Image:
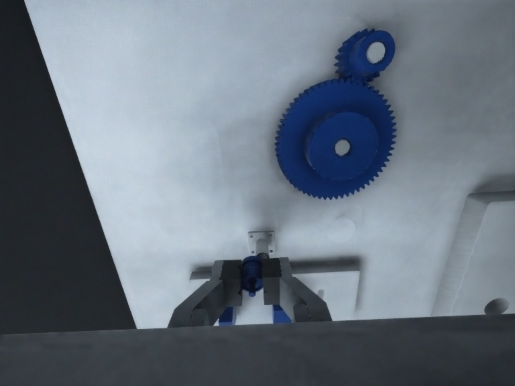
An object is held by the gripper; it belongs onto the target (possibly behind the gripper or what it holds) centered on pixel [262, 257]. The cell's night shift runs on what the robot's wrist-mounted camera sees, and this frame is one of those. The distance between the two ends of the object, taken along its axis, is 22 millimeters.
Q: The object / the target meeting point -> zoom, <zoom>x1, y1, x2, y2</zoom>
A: <zoom>200, 250, 300, 350</zoom>
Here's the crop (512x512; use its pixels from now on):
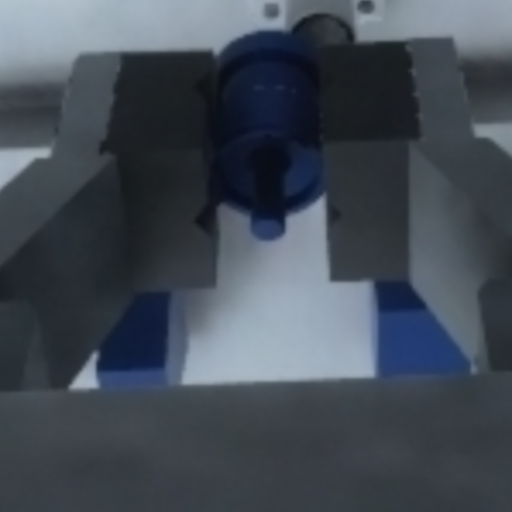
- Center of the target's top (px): (320, 40)
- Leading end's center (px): (270, 76)
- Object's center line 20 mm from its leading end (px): (268, 217)
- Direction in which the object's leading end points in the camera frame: [-0.01, -0.39, 0.92]
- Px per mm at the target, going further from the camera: 7.1
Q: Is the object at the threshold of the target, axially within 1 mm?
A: No
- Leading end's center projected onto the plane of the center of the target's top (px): (270, 51)
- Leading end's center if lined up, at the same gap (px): (322, 65)
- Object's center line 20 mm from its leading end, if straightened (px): (269, 212)
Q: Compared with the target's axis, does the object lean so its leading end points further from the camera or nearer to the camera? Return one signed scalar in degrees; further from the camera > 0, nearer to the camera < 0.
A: -2
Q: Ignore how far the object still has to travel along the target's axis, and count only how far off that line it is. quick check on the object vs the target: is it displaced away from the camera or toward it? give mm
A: away from the camera, 1 mm
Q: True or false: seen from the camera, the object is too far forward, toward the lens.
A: False
